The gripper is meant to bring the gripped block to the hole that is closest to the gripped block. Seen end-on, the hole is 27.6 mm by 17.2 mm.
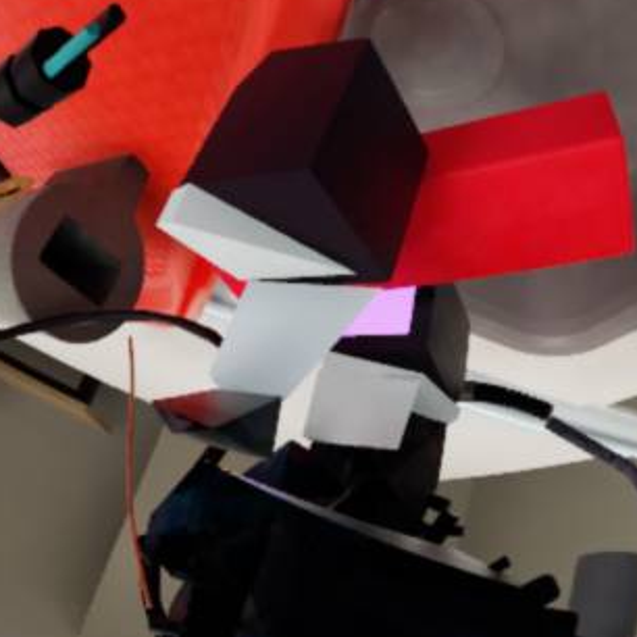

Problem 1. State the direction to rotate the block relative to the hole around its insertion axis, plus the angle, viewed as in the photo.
counterclockwise, 9°

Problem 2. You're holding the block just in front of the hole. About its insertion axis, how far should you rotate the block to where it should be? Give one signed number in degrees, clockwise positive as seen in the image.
-9°

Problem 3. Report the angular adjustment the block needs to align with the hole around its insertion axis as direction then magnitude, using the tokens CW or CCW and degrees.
CCW 9

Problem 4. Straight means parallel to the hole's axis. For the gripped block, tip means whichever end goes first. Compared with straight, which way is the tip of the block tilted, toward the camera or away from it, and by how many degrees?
Toward the camera, 4°

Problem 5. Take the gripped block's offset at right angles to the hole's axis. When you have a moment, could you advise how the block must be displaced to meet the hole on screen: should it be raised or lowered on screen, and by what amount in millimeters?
Lowered, 3.1 mm

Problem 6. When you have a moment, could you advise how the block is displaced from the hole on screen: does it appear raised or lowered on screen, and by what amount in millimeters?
Raised, 3.1 mm

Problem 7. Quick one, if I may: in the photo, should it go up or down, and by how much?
Down, 3.1 mm

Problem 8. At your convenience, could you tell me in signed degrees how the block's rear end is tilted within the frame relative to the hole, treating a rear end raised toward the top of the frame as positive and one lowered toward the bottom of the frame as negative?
+6°

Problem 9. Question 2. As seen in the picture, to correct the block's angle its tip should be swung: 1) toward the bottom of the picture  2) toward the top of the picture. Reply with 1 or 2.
2
